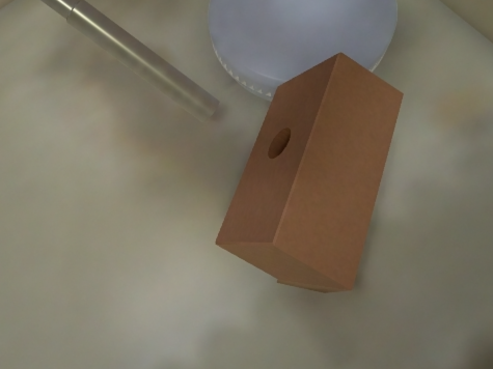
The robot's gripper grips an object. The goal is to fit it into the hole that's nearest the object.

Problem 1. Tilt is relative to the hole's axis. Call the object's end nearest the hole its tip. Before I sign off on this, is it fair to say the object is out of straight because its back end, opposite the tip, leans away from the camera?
Yes
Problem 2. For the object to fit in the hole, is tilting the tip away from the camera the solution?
Yes
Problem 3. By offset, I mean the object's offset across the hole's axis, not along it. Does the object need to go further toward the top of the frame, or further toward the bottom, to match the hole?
Further toward the top
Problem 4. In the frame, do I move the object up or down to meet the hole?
up
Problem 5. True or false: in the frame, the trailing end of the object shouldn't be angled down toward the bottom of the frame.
False
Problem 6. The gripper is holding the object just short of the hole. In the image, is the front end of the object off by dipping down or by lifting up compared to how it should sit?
down
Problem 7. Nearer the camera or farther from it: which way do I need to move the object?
Farther from it.
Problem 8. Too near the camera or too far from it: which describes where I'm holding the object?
Too near the camera.
